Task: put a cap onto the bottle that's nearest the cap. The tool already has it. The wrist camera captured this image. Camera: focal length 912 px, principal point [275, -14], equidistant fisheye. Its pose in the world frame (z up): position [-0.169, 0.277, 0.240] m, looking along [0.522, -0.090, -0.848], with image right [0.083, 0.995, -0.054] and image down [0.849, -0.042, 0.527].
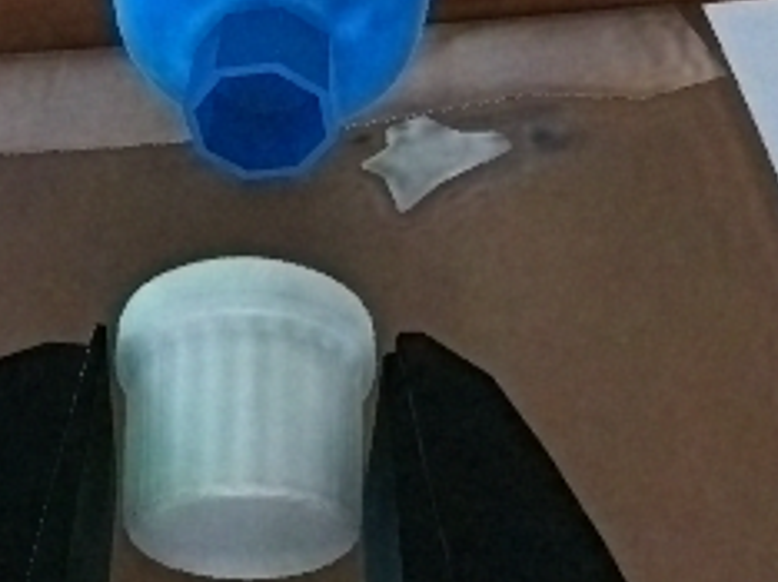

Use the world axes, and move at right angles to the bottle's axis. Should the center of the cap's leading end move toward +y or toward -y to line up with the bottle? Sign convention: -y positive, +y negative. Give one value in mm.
1
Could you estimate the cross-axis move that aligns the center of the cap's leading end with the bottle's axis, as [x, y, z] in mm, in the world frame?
[0.5, -0.9, 0.0]
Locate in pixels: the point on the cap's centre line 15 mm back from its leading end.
[244, 459]
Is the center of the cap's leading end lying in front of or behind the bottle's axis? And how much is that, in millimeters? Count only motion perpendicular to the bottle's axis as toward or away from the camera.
1 mm in front
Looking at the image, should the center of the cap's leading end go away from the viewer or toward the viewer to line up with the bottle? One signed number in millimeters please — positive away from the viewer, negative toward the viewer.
1
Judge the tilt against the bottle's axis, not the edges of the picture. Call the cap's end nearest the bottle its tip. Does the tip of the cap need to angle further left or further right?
Further right
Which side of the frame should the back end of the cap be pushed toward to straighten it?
Left
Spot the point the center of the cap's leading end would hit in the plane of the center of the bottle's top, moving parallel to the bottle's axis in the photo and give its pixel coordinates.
[266, 120]
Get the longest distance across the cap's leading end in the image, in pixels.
252
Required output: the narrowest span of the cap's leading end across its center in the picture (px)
147
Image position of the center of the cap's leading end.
[246, 332]
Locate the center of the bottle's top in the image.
[260, 123]
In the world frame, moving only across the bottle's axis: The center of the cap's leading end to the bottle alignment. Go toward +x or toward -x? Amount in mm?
0 mm
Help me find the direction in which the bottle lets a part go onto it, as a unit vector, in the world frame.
[0.00, 0.00, -1.00]
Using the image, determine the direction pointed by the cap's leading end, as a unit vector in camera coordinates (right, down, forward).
[-0.01, -0.53, 0.85]
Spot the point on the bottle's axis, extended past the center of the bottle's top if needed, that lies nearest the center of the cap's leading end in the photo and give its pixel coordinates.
[238, 335]
